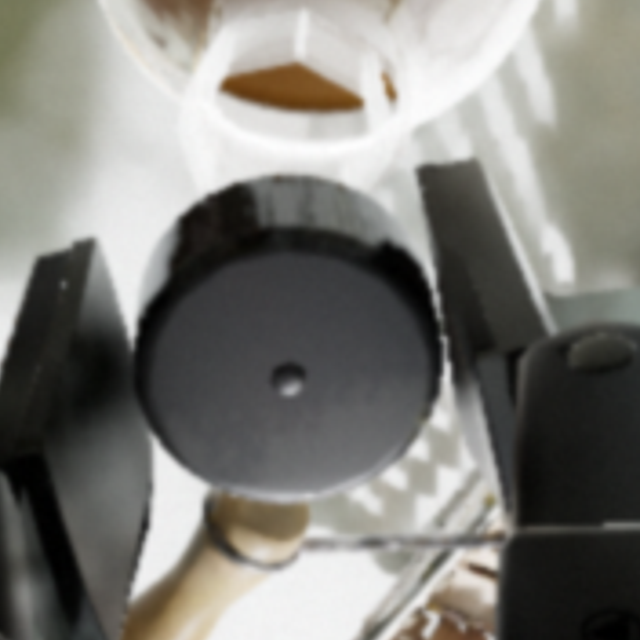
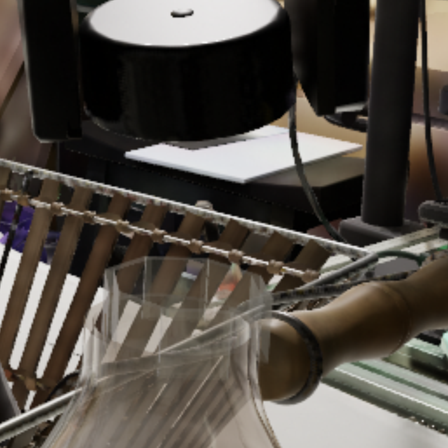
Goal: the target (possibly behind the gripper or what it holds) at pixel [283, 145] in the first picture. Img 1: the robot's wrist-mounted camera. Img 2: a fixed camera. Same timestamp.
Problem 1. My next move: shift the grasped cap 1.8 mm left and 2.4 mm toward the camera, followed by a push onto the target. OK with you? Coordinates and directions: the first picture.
No. Swing the grasped cap's rear end 3° left and 11° away from the camera, pivoting on its leading end. Then make that move, and push it straight on.
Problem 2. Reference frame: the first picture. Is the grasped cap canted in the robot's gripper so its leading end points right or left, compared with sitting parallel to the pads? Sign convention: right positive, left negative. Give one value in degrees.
1
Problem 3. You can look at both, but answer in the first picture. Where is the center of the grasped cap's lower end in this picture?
(284, 310)
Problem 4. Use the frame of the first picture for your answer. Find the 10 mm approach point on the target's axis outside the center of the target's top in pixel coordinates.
(278, 194)
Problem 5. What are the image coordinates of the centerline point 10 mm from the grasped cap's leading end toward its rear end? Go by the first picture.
(285, 361)
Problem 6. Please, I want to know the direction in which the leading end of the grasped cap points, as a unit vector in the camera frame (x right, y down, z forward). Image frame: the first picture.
[0.03, -0.42, 0.91]
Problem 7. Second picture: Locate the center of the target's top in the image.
(186, 282)
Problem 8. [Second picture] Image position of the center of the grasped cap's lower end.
(187, 100)
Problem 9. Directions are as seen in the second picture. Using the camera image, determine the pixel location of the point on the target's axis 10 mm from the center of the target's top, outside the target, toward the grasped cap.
(190, 217)
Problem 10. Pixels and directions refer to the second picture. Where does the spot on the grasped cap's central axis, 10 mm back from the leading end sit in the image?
(184, 35)
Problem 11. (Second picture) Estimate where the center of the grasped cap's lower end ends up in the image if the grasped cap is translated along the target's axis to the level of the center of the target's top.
(177, 276)
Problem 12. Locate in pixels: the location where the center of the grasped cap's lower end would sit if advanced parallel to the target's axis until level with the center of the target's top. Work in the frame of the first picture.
(297, 164)
